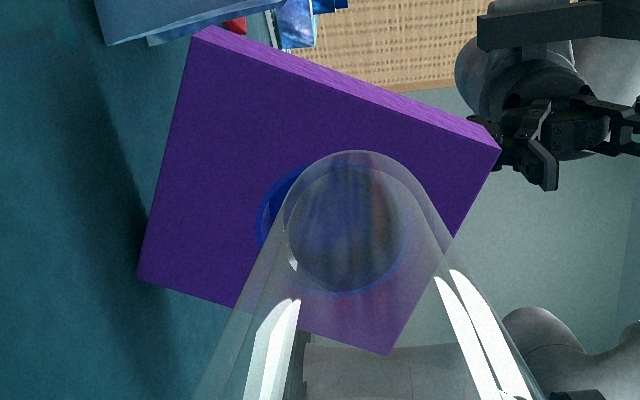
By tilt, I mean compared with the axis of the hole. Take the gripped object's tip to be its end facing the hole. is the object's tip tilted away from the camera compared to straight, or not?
yes
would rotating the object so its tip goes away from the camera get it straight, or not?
no
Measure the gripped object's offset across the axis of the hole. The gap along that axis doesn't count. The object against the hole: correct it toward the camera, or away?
away
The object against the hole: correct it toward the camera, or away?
away
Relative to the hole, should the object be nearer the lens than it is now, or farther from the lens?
Farther
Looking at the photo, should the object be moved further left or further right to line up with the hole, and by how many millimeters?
Further left, 11 mm
